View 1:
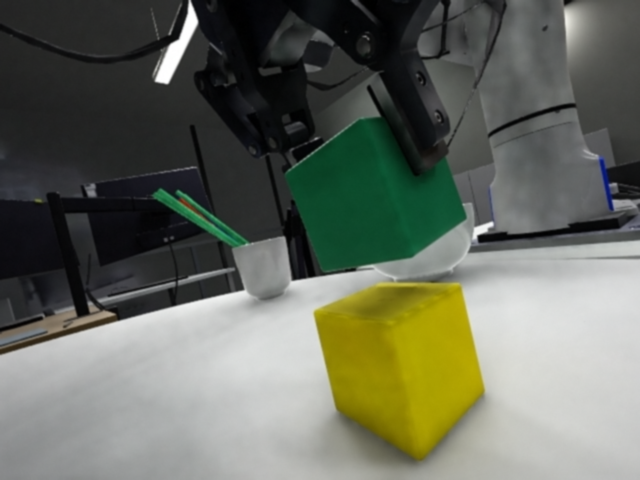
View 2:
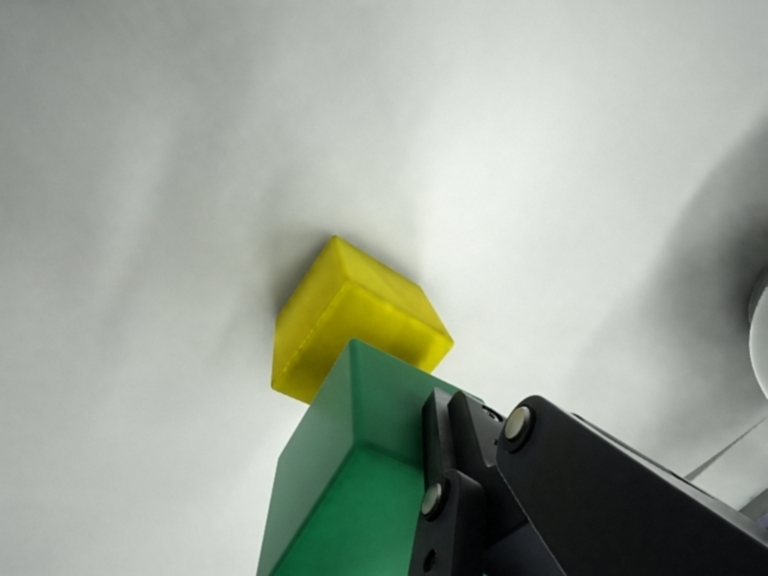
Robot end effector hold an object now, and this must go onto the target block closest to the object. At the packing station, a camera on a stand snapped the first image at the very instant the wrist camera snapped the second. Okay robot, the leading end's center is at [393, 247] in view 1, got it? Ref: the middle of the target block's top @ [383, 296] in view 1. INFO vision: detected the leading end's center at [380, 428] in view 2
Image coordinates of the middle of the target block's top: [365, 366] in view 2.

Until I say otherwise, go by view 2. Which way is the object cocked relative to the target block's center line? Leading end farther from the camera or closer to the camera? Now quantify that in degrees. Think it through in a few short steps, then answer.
Leading end at [380, 428]
30 mm back along its center line: [391, 500]
If it were straight, that would be at [401, 509]
The difference has a component of 10.1 px closer to the camera
At about 2.54 px/mm, that's 10.1 / 2.54 = 4.0 mm
Its tail end leans asin(4.0 / 30) = 8° that way, so its leading end points farther from the camera
Final answer: Farther, 8°

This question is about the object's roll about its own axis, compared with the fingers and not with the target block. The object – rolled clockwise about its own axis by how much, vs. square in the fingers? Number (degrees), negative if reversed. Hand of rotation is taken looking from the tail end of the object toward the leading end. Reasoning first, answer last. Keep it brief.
Across its leading end, its midline runs from [312, 398] to [443, 455]
Square in the fingers, that would run from [313, 397] to [442, 456]
So it's rolled about 1° counterclockwise
Final answer: -1

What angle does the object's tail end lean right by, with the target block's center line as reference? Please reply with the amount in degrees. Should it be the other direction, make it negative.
-4

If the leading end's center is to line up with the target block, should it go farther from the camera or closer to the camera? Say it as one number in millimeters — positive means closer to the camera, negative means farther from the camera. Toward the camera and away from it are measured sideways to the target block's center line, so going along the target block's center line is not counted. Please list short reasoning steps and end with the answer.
View 2: leading end at [380, 428], target block at [365, 366]
View 1: leading end at [393, 247], target block at [383, 296]
Let g be the gap along the axis, d the offset away from view 2's camera, and s the offset to the right in view 2
s ≈ 0.2 mm
In view 2 it looks 20.3 mm out along the axis: 0.6 g + 0.8 d = 20.3
In view 1 it looks 20.7 mm out along the axis: 0.97 g + 0.25 s = 20.7
Solving: g = 21.3 mm, d = 9.4 mm
Final answer: 9.4

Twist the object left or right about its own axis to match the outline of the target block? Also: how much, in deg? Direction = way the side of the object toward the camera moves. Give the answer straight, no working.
Right, 5°

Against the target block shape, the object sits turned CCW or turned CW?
CCW

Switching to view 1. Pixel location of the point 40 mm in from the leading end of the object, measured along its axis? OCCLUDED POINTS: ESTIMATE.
[362, 164]

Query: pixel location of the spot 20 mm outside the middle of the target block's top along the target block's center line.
[373, 254]

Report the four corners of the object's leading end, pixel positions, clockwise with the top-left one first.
[321, 273], [381, 240], [469, 219], [413, 259]

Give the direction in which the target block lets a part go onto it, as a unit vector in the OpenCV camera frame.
[0.23, 0.97, 0.01]

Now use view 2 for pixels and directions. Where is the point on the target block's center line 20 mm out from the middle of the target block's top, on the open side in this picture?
[374, 403]

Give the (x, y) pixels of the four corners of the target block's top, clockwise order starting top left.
[345, 281], [457, 344], [380, 436], [268, 390]

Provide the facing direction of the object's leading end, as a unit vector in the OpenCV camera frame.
[-0.10, -0.32, 0.94]

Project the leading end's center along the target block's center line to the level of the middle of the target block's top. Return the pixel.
[370, 387]

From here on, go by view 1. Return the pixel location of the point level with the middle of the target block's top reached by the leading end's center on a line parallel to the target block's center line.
[403, 292]

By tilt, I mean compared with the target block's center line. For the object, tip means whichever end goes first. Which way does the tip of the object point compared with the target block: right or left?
Right

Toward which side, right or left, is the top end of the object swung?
left
